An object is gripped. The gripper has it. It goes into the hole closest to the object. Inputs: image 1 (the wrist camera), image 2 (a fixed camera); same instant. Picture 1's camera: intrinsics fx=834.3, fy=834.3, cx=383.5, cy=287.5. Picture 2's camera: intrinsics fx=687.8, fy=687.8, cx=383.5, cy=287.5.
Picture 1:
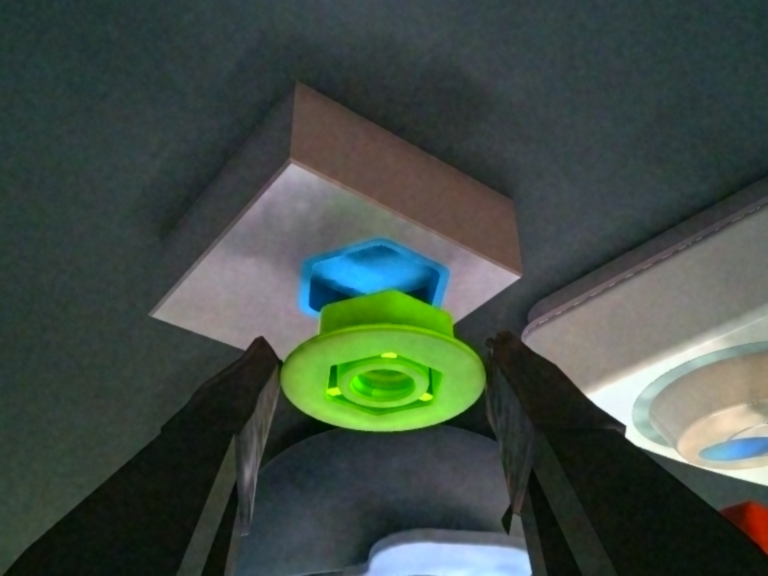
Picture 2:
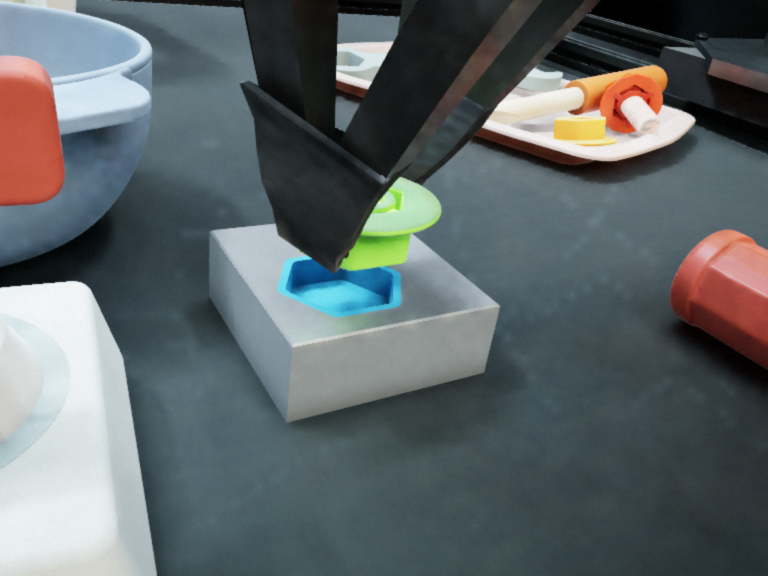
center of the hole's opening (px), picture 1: (372, 290)
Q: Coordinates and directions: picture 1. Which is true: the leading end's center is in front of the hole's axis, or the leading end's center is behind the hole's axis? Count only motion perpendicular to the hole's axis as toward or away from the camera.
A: in front
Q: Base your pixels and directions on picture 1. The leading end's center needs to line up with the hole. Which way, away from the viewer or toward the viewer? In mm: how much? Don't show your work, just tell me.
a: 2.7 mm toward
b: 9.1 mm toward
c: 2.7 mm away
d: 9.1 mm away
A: c
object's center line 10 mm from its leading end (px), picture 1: (383, 376)
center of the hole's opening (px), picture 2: (341, 281)
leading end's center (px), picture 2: (352, 244)
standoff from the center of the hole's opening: 11.4 mm
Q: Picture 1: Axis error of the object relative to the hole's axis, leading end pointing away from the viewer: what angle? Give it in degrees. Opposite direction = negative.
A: -1
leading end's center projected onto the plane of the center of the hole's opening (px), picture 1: (382, 282)
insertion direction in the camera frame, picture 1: [-0.01, -0.80, 0.60]
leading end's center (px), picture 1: (383, 330)
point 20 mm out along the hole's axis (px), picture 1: (373, 377)
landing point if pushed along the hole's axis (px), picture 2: (347, 288)
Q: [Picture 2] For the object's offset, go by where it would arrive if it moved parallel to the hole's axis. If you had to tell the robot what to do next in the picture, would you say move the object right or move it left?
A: I'd say move it left.
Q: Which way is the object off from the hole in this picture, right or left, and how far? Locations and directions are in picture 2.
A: Right, 1.7 mm
